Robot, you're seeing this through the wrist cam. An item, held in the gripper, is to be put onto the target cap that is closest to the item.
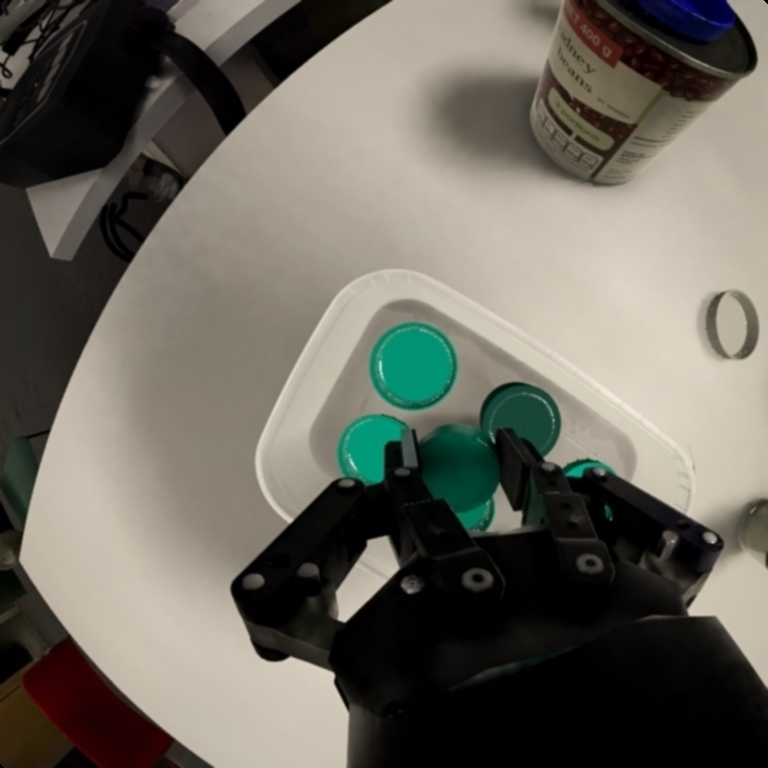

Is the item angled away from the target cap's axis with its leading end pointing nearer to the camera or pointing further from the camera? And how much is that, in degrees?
nearer, 8°
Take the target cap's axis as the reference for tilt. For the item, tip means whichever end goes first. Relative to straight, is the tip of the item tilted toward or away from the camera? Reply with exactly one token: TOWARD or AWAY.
TOWARD
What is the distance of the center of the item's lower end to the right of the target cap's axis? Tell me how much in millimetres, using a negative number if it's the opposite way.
1.0
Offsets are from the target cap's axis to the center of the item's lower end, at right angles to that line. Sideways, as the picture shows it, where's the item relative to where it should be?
Too far right
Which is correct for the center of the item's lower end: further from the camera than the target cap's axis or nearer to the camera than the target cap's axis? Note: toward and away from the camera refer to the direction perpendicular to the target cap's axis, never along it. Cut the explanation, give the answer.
nearer
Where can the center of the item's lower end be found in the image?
[455, 465]
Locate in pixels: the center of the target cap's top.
[454, 511]
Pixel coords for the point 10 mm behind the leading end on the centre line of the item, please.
[455, 475]
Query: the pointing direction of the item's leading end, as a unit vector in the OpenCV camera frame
[0.19, -0.23, 0.95]
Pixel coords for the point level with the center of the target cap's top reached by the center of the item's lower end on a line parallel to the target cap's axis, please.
[455, 462]
